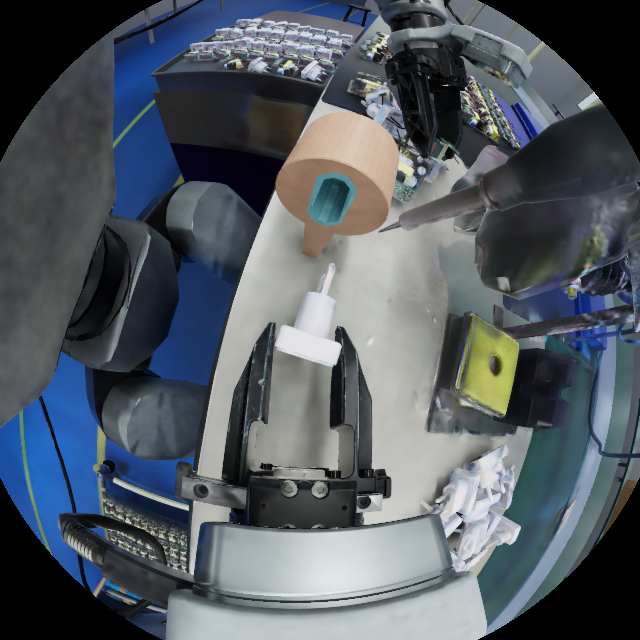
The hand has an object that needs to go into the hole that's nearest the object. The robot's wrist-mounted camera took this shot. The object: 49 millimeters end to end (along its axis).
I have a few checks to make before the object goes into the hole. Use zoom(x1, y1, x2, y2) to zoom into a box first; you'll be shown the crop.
zoom(180, 110, 460, 390)
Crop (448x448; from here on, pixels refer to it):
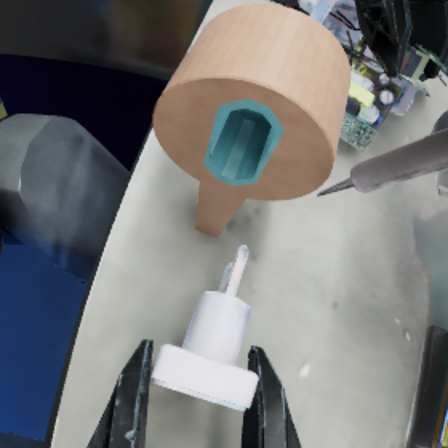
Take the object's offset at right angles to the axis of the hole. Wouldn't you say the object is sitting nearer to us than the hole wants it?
No
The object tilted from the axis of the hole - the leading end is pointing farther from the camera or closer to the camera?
Closer
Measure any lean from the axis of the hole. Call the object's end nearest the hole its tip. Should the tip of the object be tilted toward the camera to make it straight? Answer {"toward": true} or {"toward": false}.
{"toward": false}
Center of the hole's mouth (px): (239, 148)
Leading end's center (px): (238, 255)
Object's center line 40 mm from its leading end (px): (201, 370)
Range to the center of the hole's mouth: 12.4 cm
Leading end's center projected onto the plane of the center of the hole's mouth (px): (257, 197)
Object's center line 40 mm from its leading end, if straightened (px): (201, 369)
